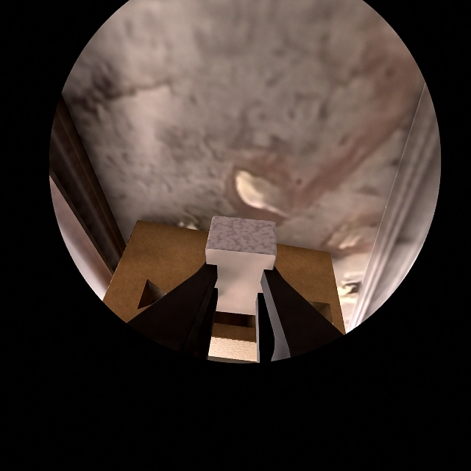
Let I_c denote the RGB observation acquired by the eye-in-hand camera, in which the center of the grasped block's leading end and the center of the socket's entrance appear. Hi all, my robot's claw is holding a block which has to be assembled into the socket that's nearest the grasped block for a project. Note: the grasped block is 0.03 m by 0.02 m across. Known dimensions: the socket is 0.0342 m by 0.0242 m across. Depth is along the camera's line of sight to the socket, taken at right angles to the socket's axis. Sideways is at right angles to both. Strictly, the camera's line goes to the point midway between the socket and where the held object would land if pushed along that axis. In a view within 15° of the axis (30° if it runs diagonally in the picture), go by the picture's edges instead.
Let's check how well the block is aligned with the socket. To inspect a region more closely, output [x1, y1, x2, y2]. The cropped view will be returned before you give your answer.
[150, 190, 310, 350]
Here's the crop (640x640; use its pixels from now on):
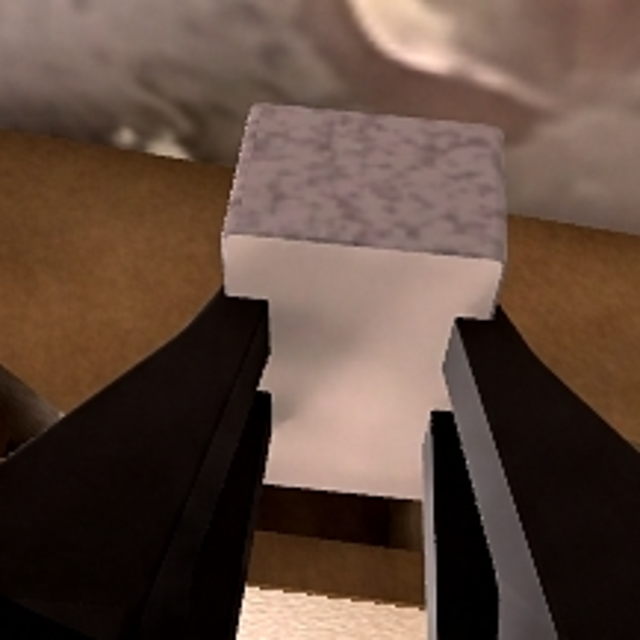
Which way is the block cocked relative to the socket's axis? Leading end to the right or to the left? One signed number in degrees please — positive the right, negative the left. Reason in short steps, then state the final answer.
Leading end at (345, 431)
50 mm back along its center line: (366, 221)
If it were straight, that would be at (421, 255)
The difference has a component of 64.8 px to the left
At about 8.74 px/mm, that's 64.8 / 8.74 = 7.4 mm
Its rear end leans asin(7.4 / 50) = 9° that way, so its leading end points to the right
=> 9
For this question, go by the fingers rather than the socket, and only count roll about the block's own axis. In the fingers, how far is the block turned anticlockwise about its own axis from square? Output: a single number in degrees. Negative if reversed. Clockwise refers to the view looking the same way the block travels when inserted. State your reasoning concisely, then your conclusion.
Across its leading end, its midline runs from (247, 421) to (442, 441)
Square in the fingers, that would run from (247, 423) to (442, 439)
So it's rolled about 1° clockwise
=> -1
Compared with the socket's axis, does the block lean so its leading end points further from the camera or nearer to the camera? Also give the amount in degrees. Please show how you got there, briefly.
If it were straight, the block would be seen about 25° from end-on
It's seen about 28° from end-on
Its rear end leans 28 - 25 = 3° further from the camera, so its leading end points nearer to the camera
=> Nearer, 3 degrees
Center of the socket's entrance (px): (330, 465)
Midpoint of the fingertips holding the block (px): (359, 272)
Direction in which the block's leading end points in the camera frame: [-0.05, 0.68, 0.73]
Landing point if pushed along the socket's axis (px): (331, 463)
